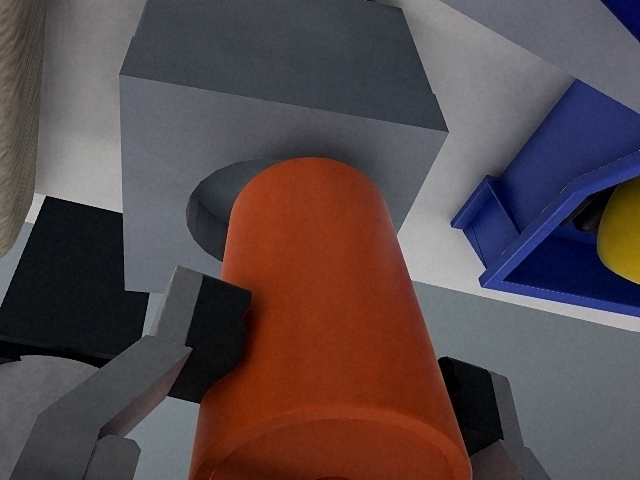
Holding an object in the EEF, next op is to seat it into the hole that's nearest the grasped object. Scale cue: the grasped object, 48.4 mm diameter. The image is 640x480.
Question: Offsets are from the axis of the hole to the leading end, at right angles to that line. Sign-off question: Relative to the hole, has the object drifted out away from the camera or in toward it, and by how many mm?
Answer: In toward the camera, 10 mm

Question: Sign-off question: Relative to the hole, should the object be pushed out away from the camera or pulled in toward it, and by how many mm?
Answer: Out away from the camera, 10 mm

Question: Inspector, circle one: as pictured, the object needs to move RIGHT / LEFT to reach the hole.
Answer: Left

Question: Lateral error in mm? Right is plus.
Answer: 14 mm

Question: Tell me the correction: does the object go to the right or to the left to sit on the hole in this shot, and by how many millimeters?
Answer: To the left, 14 millimeters

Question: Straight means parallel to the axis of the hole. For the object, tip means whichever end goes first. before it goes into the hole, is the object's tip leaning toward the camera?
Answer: no

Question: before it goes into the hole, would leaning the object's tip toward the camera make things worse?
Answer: no

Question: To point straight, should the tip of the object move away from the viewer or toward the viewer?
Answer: toward
